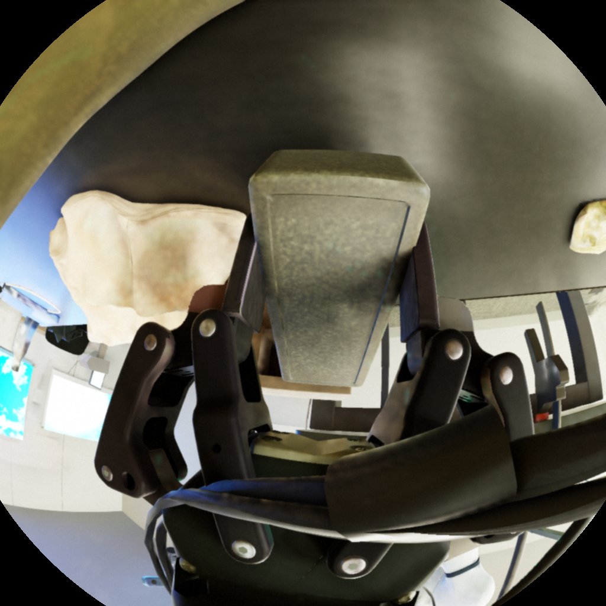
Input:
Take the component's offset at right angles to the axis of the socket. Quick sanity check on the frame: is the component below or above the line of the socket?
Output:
Below

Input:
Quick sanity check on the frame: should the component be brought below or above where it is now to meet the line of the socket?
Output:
Above

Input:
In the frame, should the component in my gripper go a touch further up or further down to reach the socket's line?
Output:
up

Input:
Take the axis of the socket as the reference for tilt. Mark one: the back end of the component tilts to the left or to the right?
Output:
right

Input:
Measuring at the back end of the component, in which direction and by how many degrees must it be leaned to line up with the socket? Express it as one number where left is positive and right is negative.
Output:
+2°

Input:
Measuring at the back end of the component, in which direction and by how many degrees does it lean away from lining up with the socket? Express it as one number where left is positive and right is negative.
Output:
-2°

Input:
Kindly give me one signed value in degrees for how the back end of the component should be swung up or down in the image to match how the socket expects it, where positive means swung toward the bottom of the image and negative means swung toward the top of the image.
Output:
+16°

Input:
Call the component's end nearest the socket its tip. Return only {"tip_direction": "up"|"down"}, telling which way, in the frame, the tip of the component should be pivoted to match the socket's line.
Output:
{"tip_direction": "up"}

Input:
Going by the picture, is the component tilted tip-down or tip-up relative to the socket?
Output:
tip-down

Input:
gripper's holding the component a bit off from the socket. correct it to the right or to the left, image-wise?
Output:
to the left
